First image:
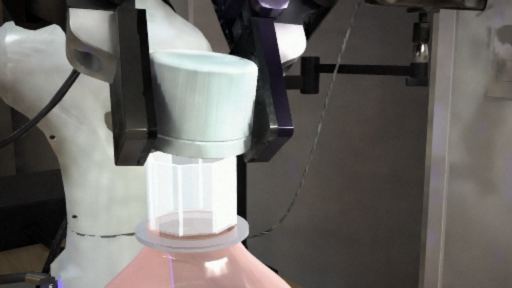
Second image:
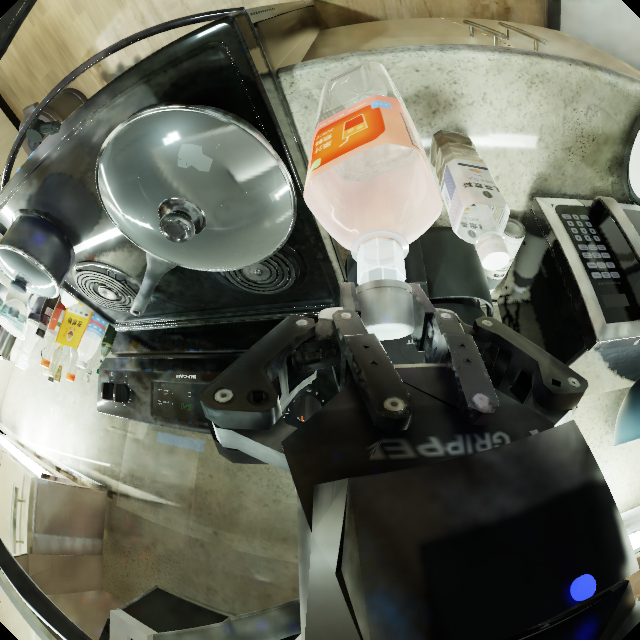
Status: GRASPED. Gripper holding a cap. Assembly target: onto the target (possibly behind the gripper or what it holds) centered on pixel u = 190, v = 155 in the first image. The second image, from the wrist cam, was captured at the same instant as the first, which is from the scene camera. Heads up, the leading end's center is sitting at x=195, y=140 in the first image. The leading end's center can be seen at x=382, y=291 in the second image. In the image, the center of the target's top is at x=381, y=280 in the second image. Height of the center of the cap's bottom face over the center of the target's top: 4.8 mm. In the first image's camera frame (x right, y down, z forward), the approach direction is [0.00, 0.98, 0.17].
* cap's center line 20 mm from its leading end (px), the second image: x=385, y=326
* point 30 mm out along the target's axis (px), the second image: x=383, y=330
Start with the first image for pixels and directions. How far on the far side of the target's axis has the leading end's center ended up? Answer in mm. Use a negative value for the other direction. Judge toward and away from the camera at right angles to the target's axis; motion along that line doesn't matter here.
-2.4
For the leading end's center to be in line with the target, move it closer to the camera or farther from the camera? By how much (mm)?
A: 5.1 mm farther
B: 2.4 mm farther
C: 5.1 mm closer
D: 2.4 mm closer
B
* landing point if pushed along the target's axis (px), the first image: x=195, y=157
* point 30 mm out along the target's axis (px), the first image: x=188, y=49
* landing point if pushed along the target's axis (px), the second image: x=381, y=283
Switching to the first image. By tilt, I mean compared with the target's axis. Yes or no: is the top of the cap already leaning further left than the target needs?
no
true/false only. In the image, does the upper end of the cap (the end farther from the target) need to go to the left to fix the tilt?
true
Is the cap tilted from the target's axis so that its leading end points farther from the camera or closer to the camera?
farther
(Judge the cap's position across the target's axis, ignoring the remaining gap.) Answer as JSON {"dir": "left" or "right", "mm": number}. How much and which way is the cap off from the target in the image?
{"dir": "right", "mm": 1.5}
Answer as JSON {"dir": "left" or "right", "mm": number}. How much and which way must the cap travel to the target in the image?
{"dir": "left", "mm": 1.5}
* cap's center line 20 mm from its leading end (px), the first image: x=201, y=70
